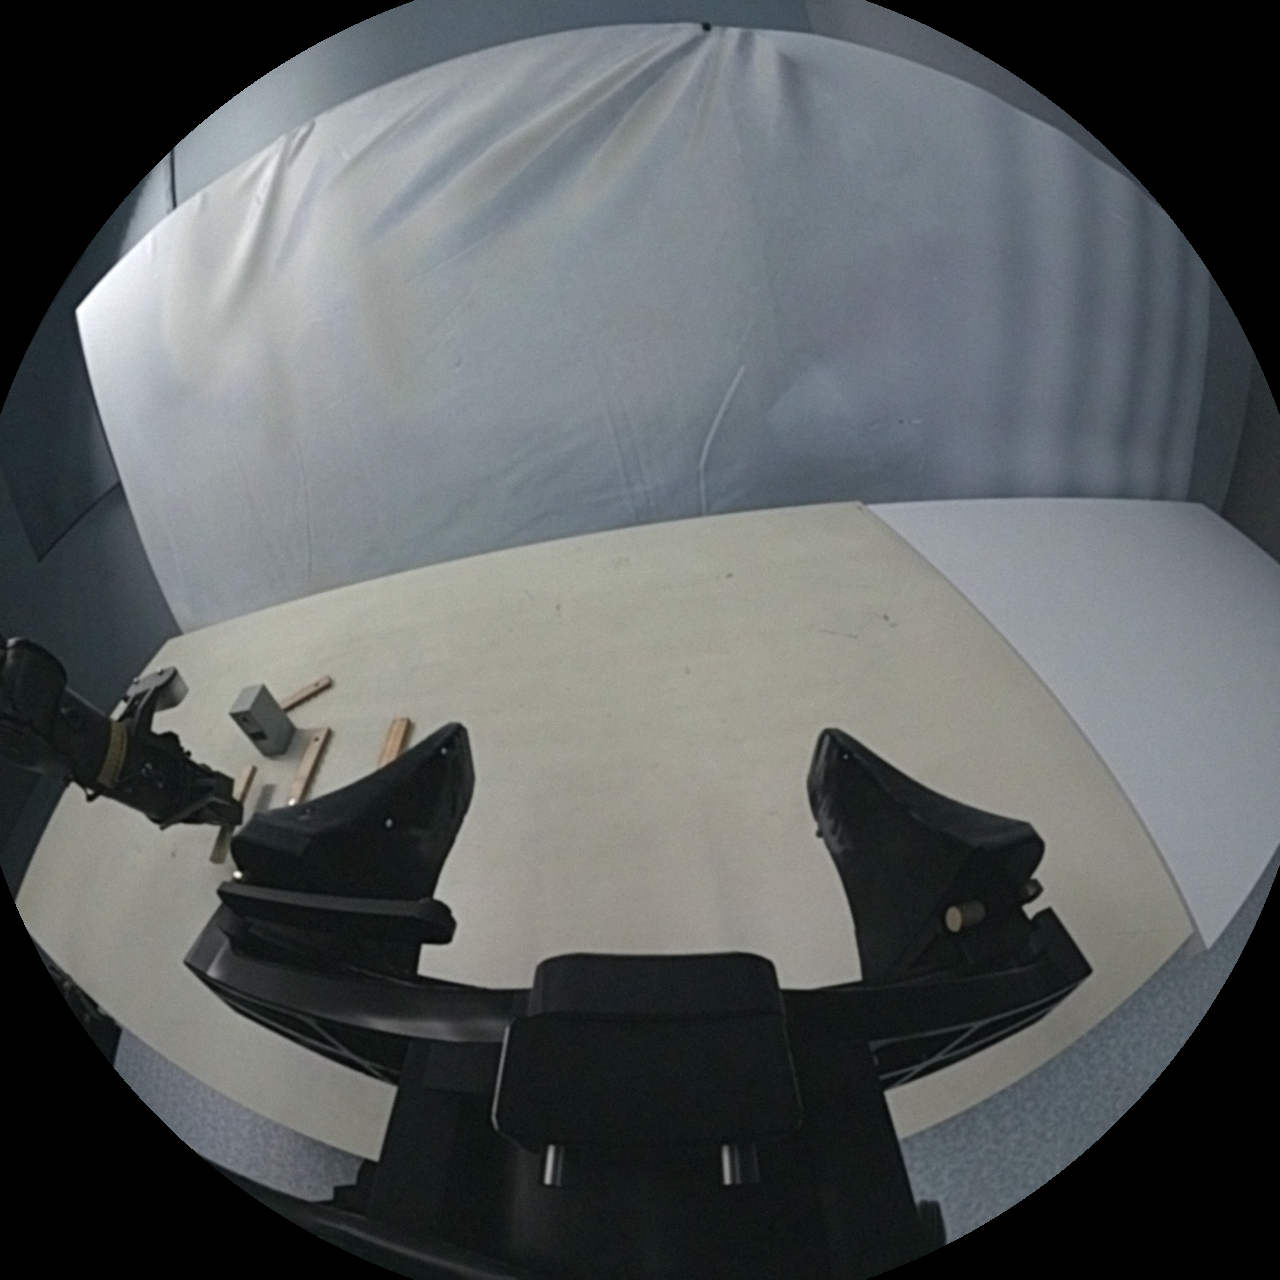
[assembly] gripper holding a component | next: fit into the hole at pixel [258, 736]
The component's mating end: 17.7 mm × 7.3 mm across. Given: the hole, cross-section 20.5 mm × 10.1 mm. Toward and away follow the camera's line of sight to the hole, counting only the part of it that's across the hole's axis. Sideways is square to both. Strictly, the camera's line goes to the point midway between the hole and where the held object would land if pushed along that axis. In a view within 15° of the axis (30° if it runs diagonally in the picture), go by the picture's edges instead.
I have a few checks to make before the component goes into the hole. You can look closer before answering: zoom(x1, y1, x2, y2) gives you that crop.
zoom(200, 700, 320, 820)
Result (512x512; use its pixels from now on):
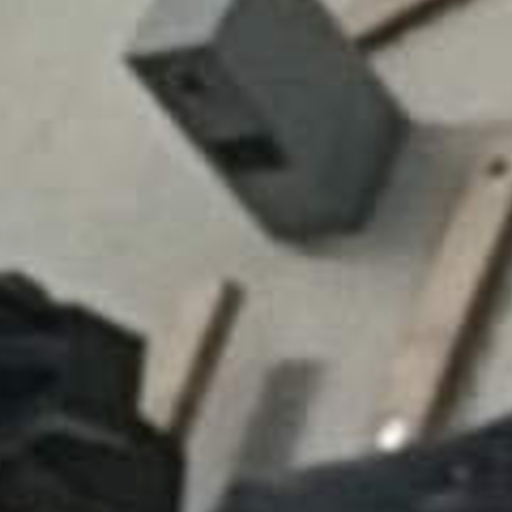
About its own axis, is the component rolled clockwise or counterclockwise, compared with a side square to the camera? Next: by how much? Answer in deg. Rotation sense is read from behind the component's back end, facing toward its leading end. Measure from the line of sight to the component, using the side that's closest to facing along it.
Can't tell exactly from this view: probably between 43.0 deg clockwise and 15.0 deg clockwise. A closer look or another angle would help.
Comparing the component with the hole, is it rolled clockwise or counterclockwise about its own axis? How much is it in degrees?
Hard to tell from this view: probably between 18.0 deg clockwise and 11.0 deg counterclockwise. I'd look again from closer, or from another side.
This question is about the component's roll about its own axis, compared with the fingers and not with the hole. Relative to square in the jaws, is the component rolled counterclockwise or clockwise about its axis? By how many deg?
Unclear from this view: probably between 10.0 deg clockwise and 18.0 deg counterclockwise. A closer look or another angle would help.
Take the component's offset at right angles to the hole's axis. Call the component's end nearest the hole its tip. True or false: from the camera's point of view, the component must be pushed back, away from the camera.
False
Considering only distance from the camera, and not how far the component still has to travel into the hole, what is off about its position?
It is too far from the camera
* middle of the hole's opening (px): x=249, y=155
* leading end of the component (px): x=217, y=288
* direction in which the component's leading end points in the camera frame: [-0.16, -0.61, 0.78]
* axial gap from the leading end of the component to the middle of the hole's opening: 33 mm
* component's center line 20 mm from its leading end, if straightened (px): x=188, y=355
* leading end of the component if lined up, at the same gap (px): x=199, y=260
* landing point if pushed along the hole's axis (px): x=266, y=183
